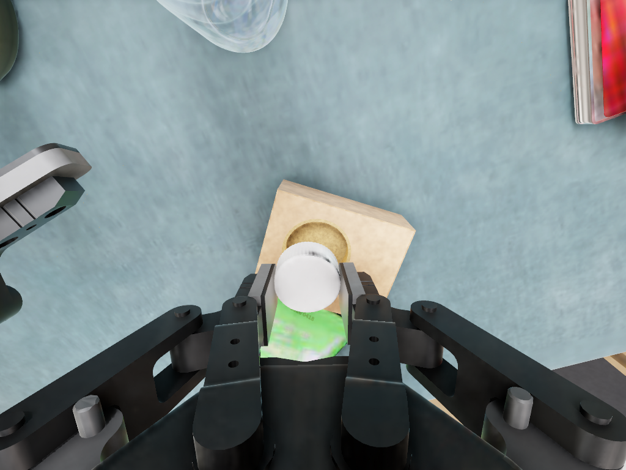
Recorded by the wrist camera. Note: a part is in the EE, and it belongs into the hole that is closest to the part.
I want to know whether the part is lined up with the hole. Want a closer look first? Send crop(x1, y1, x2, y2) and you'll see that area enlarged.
crop(240, 180, 390, 330)
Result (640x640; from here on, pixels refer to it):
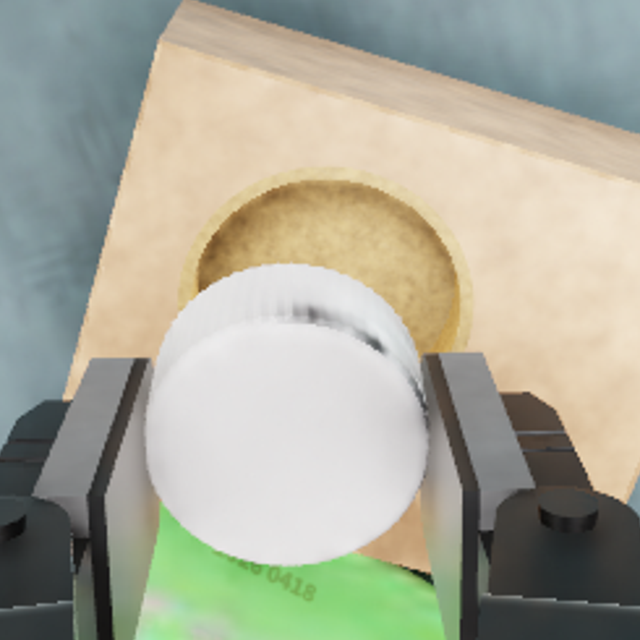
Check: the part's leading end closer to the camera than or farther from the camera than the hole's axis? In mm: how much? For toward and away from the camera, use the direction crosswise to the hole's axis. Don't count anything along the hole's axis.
1.6 mm closer
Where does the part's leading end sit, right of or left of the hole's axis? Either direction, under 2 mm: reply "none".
Left
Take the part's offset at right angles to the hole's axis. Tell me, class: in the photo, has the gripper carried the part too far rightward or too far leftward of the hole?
It has carried it too far leftward.
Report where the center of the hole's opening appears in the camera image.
(325, 308)
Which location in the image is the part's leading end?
(288, 379)
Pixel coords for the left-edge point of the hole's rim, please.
(190, 303)
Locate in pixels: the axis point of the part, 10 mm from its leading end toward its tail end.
(287, 422)
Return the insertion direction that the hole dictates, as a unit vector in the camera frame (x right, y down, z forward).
[0.01, -0.33, 0.94]
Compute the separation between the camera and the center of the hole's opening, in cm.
18.9 cm
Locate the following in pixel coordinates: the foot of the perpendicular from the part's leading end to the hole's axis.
(325, 392)
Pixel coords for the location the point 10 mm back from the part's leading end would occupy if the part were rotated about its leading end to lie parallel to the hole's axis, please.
(285, 418)
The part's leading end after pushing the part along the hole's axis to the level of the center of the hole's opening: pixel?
(293, 296)
